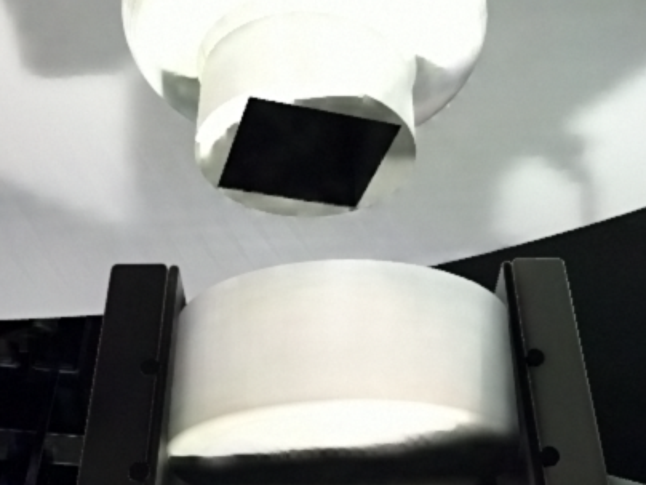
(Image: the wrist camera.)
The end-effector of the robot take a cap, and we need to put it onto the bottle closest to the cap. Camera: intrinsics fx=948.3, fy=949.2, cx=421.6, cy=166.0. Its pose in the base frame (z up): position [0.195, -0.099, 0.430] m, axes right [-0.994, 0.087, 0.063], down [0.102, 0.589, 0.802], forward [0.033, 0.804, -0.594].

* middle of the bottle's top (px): (306, 156)
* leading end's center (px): (345, 334)
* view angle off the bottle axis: 53°
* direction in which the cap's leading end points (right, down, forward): [-0.04, -0.84, 0.53]

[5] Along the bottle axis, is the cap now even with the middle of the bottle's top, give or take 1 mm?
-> no
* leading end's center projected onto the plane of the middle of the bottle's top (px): (342, 138)

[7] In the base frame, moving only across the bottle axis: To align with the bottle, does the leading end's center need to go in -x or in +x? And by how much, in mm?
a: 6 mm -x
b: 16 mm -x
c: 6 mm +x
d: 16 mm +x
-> c

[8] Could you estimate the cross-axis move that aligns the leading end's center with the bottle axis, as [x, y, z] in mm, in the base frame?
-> [5.6, 3.2, 0.0]

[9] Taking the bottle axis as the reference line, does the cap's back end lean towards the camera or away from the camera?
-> away

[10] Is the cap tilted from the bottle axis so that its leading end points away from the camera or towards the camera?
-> towards

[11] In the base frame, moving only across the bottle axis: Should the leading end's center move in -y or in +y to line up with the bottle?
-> +y

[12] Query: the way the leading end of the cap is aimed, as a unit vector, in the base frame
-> [-0.03, -0.07, -1.00]

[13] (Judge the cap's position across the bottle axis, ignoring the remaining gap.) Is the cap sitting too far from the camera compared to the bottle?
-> No

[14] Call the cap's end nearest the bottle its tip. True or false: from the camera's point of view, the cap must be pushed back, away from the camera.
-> True
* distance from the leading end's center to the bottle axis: 6 mm
